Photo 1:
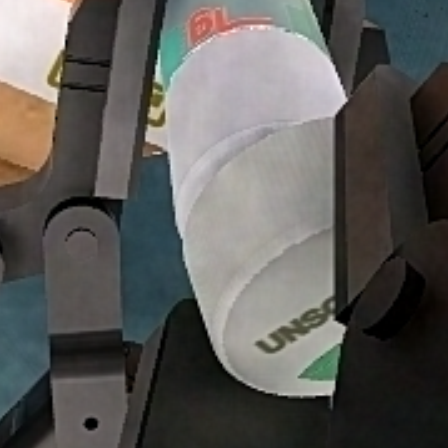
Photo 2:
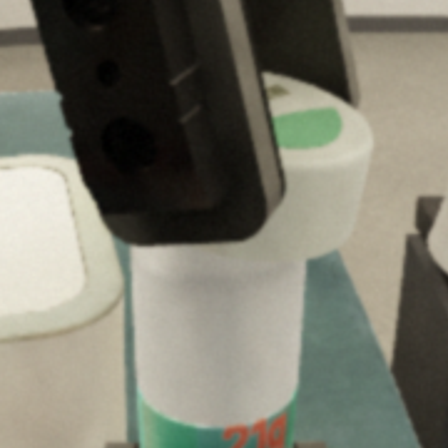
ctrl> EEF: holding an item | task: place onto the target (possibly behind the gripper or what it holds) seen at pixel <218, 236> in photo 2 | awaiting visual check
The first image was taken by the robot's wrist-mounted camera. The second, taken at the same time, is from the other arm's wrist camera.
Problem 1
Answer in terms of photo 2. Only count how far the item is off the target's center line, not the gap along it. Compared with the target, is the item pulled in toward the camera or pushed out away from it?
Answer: Pushed out
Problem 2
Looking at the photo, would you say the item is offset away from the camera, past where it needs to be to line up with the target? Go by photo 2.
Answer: Yes
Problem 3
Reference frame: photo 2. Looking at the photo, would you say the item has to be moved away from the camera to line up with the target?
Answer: No
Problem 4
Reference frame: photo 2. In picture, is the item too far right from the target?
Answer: Yes
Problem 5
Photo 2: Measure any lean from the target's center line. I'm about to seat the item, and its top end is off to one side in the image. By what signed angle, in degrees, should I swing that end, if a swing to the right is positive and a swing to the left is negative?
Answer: -9°
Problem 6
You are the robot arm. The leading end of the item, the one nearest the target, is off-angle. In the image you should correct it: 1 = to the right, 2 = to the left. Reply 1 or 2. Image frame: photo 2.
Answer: 1
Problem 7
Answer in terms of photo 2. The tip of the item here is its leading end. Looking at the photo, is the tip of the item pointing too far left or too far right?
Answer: It's pointing too far left.
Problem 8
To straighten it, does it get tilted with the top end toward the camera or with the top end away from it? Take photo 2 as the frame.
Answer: Top away
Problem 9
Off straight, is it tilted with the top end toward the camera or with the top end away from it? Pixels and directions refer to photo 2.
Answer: Top toward
